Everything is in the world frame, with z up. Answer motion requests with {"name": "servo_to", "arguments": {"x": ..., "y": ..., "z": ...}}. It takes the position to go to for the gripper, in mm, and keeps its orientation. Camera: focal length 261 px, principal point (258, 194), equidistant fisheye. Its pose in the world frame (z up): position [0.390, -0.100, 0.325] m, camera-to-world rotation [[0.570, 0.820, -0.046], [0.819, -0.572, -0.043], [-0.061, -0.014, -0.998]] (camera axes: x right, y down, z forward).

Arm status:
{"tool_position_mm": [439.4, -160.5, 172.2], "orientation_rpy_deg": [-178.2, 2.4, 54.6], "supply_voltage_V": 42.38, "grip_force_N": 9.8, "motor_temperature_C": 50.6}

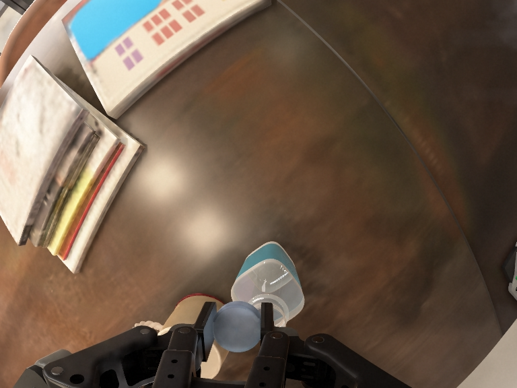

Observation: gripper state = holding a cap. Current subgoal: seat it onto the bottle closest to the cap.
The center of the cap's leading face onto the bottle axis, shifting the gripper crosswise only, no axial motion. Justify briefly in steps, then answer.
Now at [439.4, -160.5, 172.2]
Move by [12.0, 12.4, 0.0]
x: 439.4 + 12.0 = 451.4
y: -160.5 + 12.4 = -148.1
z: 172.2 + 0.0 = 172.2
Final answer: {"name": "servo_to", "arguments": {"x": 451.4, "y": -148.1, "z": 172.2}}
